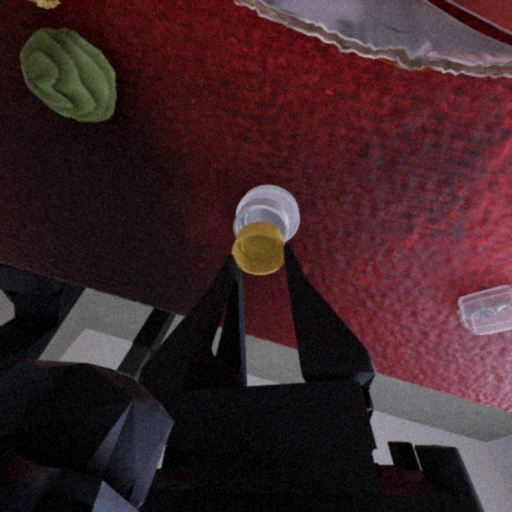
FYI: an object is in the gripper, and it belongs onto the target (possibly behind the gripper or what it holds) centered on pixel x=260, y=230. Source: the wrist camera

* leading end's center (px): x=259, y=241
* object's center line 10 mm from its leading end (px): x=259, y=251
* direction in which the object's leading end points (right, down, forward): [0.05, -0.64, 0.77]
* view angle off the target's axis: 33°
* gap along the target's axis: 5 mm
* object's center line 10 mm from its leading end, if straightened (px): x=257, y=251
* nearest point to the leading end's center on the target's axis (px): x=259, y=235
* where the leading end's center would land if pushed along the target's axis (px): x=260, y=237
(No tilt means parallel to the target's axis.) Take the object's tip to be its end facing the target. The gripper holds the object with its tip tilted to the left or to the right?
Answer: The tip is tilted to the left.
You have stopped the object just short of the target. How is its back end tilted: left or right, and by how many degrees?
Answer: Right, 6°
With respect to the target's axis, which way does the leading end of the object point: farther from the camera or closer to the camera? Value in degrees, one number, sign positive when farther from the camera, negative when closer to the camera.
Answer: 0
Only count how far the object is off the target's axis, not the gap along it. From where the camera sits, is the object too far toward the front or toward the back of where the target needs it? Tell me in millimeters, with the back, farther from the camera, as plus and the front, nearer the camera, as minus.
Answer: +5 mm
